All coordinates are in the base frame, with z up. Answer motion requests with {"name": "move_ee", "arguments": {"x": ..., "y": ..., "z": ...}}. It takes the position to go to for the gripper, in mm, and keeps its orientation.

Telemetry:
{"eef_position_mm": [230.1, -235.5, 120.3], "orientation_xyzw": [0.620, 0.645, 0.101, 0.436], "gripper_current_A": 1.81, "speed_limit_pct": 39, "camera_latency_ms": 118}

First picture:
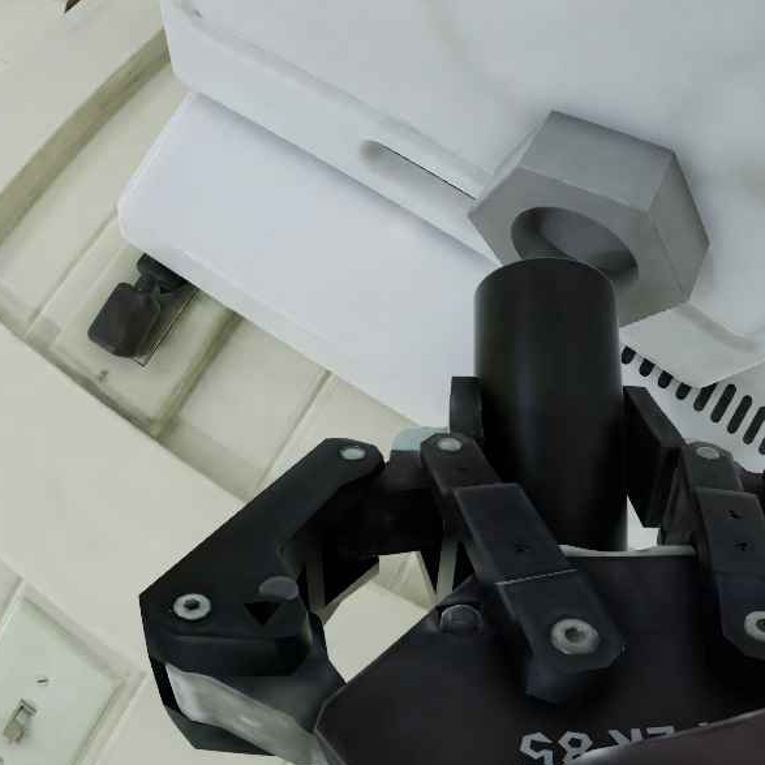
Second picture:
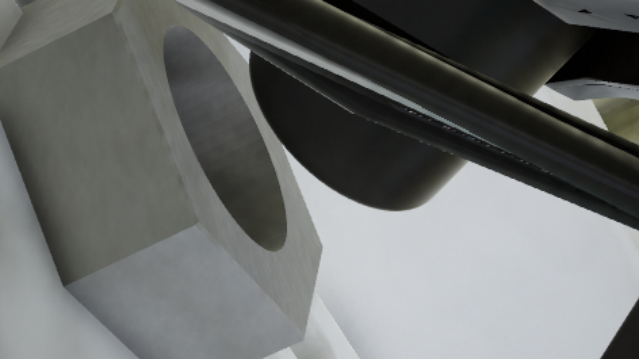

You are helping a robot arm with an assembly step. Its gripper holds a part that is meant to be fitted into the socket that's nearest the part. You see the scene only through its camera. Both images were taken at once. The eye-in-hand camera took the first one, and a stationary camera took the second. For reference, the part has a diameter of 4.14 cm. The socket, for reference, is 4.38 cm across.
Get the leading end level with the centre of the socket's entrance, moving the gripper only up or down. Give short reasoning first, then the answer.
Now at [230.1, -235.5, 120.3]
Move by [0.0, 0.0, -21.1]
x: 230.1 + 0.0 = 230.1
y: -235.5 + 0.0 = -235.5
z: 120.3 - 21.1 = 99.2
Final answer: {"name": "move_ee", "arguments": {"x": 230.1, "y": -235.5, "z": 99.2}}
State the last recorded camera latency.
118 ms
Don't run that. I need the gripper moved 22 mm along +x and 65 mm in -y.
{"name": "move_ee", "arguments": {"x": 252.1, "y": -300.5, "z": 120.3}}
